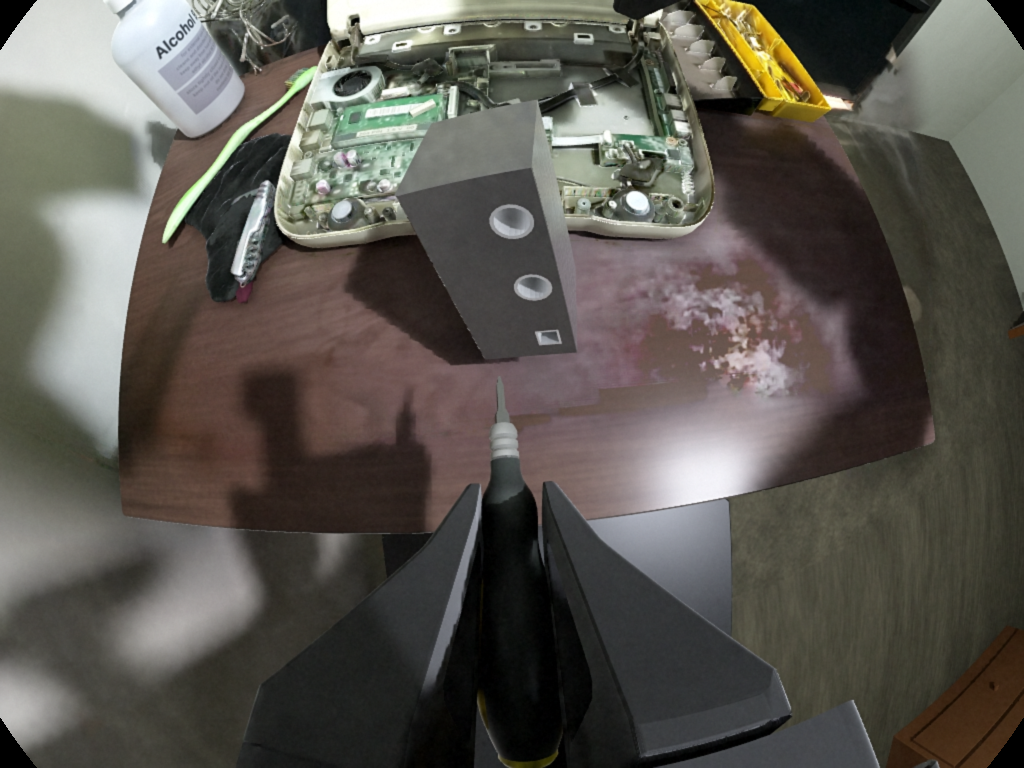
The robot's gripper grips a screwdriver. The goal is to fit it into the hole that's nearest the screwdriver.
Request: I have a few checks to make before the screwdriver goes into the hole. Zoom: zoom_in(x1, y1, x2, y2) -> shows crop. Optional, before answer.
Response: zoom_in(360, 220, 630, 490)
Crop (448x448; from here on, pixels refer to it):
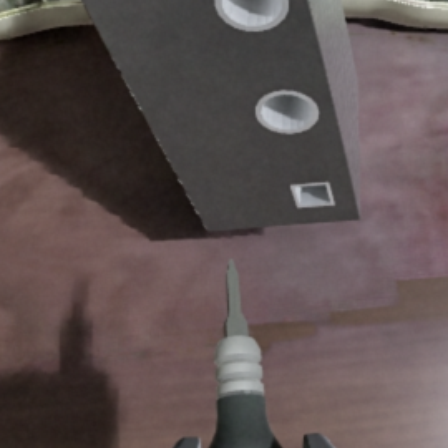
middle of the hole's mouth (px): (287, 112)
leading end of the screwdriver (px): (230, 259)
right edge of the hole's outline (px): (312, 115)
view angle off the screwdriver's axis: 65°
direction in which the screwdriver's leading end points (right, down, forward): [-0.07, -0.91, 0.41]
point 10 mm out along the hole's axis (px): (284, 150)
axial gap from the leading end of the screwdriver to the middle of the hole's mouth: 35.0 mm
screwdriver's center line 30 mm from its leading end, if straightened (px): (213, 425)
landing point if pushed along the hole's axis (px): (247, 111)
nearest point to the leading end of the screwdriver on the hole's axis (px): (277, 261)
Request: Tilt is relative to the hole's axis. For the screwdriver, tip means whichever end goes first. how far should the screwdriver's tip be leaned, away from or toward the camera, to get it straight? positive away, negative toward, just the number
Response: +5°
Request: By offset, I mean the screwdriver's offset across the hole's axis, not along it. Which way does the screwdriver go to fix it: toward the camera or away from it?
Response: Toward the camera, 0.8 mm.
